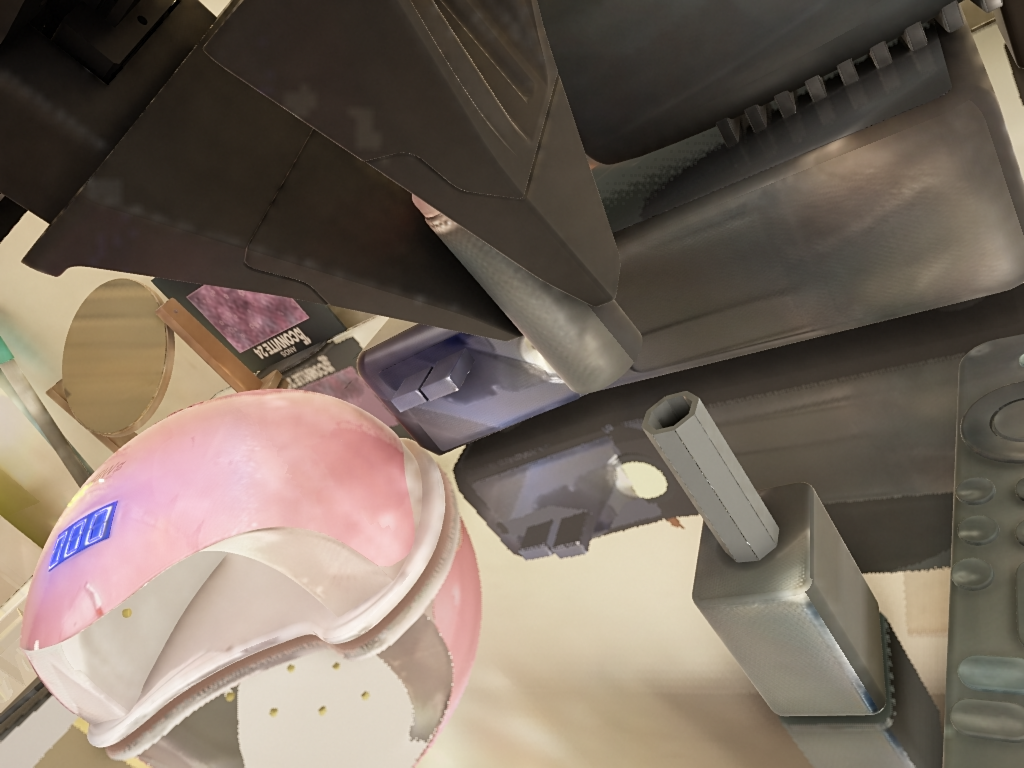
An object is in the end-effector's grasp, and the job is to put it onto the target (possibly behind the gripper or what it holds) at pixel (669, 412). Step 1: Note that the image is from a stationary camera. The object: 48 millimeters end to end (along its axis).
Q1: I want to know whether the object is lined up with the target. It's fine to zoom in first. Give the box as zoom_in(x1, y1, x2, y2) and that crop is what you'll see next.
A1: zoom_in(450, 180, 780, 510)
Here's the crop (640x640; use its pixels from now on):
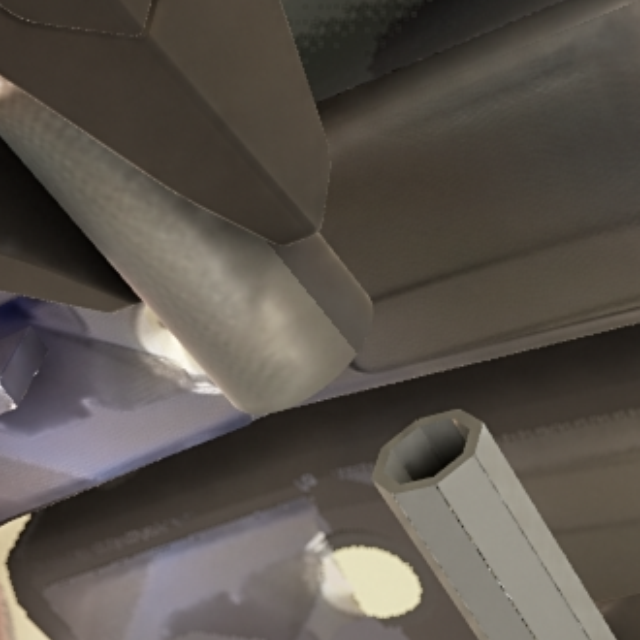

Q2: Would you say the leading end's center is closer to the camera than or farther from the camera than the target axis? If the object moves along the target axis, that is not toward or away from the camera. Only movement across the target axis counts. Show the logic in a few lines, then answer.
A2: Leading end at [298, 348], target at [425, 450]
Gap along the axis ≈ 18.4 mm
Pushed straight on, it lands at [386, 480]
Its miss has a component of 4.2 px closer to the camera
Scale that way ≈ 5.12 px/mm
Offset = 4.2 / 5.12 = 0.8 mm
Answer: closer

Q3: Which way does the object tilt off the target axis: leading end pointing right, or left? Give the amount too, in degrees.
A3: 5 degrees right

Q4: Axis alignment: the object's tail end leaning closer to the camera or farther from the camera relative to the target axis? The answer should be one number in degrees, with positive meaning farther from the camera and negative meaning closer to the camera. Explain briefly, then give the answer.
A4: If it were straight, the object would be seen about 65° from end-on
It's seen about 59° from end-on
Its tail end leans 65 - 59 = 6° closer to the camera, so its leading end points farther from the camera
Answer: -6

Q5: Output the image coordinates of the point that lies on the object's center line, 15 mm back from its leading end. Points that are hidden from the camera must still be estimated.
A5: [211, 242]

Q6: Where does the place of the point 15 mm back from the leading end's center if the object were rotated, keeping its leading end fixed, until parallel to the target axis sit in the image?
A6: [219, 229]

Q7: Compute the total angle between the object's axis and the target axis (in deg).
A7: 8
